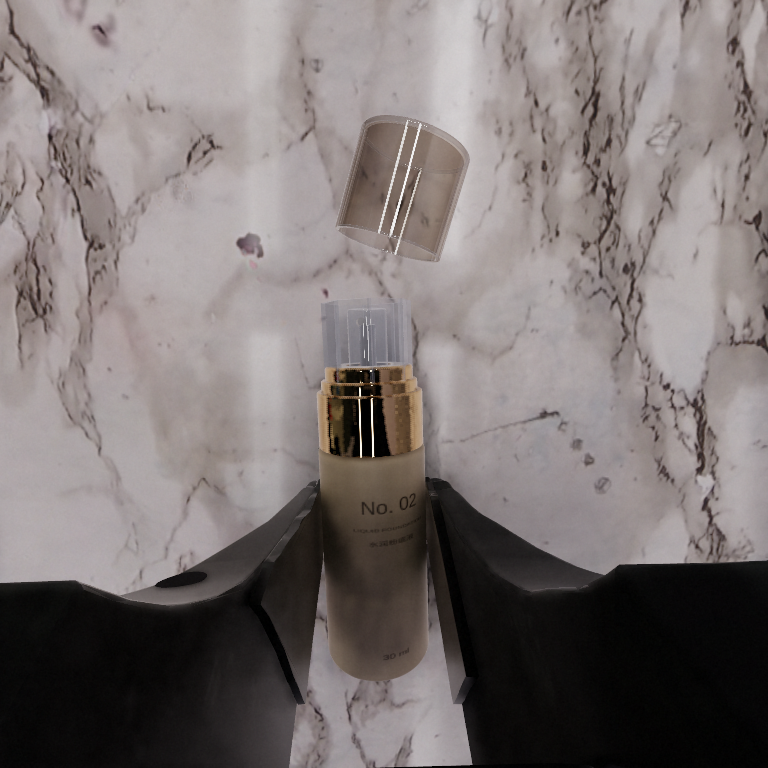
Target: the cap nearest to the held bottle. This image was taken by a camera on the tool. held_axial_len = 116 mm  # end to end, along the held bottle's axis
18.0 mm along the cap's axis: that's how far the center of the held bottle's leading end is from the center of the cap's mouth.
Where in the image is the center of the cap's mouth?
[387, 245]
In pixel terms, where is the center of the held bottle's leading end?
[366, 301]
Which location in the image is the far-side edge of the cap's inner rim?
[385, 251]
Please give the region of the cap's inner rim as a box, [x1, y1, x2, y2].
[338, 227, 436, 261]
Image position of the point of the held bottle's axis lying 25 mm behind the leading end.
[369, 381]
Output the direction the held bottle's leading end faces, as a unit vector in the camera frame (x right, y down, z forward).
[-0.03, -0.99, -0.11]
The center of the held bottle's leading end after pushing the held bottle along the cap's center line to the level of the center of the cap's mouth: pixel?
[382, 243]
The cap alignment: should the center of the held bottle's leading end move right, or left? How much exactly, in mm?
1.6 mm right
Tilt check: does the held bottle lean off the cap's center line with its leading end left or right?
left
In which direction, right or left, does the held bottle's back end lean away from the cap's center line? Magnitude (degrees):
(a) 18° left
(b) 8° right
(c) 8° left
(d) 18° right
d
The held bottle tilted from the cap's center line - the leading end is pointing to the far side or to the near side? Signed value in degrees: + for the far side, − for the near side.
4
